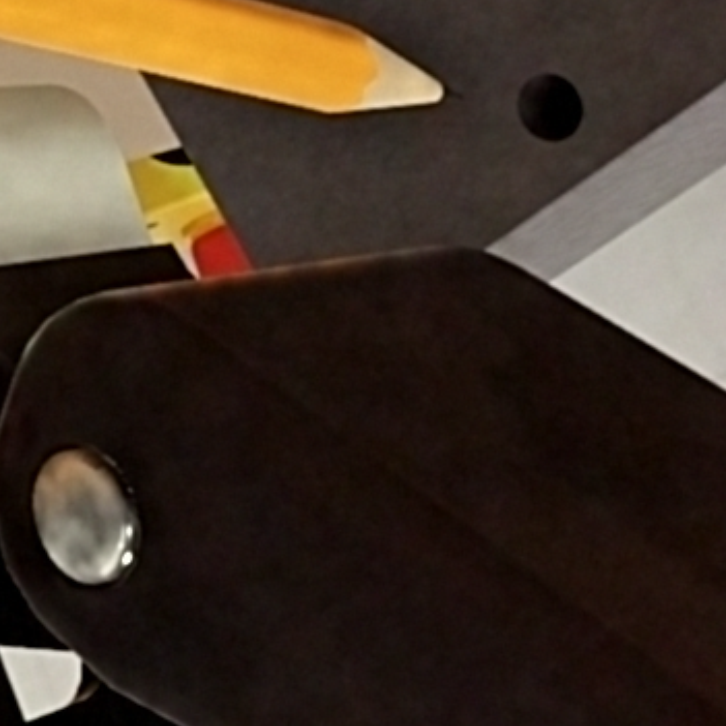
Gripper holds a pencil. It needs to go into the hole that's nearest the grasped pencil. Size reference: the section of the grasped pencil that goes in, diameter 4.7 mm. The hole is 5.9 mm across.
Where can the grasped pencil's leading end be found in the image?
[463, 98]

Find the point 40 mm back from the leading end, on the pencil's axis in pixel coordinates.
[126, 16]

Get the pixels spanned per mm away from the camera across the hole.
10.8

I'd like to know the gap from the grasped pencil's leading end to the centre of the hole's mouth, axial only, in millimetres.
7 mm

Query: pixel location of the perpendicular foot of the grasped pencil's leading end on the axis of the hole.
[504, 110]

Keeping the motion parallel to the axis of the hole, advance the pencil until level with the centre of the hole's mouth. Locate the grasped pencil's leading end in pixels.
[508, 95]

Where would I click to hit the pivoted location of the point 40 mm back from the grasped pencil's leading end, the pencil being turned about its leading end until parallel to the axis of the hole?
[164, 115]

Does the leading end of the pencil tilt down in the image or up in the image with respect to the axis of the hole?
down

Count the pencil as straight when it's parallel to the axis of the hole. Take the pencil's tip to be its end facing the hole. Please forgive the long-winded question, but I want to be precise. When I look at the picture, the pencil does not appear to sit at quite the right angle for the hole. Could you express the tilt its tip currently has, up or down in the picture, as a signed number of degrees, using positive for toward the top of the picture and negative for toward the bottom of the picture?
-11°

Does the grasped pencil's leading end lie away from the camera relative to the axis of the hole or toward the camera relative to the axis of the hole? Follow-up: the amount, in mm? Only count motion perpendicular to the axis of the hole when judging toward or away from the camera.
away, 4 mm

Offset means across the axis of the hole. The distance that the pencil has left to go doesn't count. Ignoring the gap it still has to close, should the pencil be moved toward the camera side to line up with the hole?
Yes

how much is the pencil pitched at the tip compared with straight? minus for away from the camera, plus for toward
+5°
